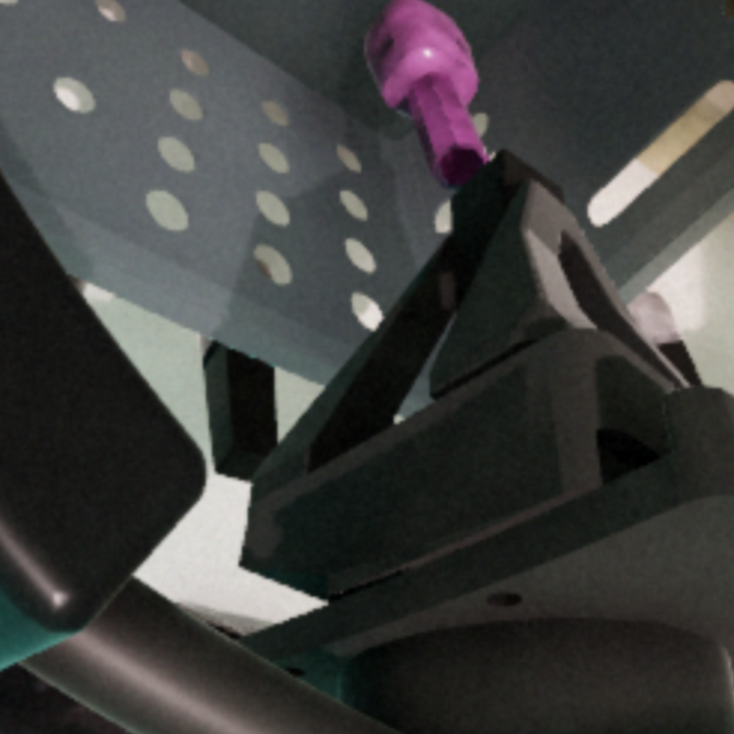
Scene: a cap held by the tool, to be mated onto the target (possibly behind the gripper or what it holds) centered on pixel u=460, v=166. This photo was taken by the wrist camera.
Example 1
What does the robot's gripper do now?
Swing the cap's tail end 13° to the right and 4° further from the camera, pivoting on its leading end. Shift the cap 8 mm to the left and 2 mm further from the camera. Then guide it straight on.
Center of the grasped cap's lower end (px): [507, 196]
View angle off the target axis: 37°
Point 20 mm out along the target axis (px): [479, 214]
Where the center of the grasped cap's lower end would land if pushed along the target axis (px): [486, 148]
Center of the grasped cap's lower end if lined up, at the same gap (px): [479, 215]
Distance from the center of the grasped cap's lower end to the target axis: 8 mm
